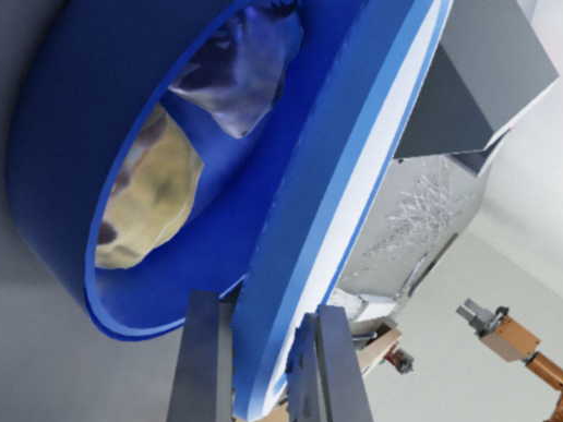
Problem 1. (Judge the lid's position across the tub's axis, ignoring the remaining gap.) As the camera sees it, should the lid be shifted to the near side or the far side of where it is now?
the far side
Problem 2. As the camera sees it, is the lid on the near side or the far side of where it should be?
the near side
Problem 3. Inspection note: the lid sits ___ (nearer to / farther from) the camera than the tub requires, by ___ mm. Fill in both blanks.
Nearer to, 2 mm
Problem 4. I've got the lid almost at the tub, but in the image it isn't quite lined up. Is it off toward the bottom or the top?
top
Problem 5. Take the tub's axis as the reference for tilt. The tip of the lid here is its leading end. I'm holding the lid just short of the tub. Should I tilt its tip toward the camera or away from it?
Away from the camera.
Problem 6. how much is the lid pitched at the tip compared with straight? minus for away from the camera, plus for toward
+9°
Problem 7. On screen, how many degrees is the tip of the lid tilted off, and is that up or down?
13°, down
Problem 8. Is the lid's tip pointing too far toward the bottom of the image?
Yes
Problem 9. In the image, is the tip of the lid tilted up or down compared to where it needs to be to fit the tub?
down
